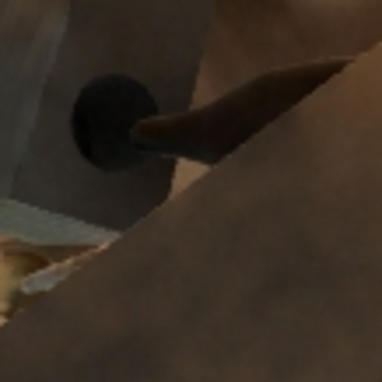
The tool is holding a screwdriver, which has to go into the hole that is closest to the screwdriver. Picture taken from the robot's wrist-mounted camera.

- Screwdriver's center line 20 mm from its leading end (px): [239, 134]
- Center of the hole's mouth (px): [117, 122]
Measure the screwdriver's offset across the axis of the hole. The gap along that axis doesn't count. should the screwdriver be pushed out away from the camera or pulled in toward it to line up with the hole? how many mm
pulled in toward the camera, 2.9 mm
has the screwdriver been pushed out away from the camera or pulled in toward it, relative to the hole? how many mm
pushed out away from the camera, 2.9 mm
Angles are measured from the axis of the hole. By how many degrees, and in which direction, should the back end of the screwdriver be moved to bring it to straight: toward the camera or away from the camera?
7°, toward the camera
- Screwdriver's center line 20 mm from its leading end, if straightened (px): [220, 118]
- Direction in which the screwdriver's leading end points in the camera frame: [-0.70, 0.13, 0.70]
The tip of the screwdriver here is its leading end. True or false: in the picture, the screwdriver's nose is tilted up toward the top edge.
True
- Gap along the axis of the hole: 0.2 mm
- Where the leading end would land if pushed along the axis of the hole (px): [138, 136]
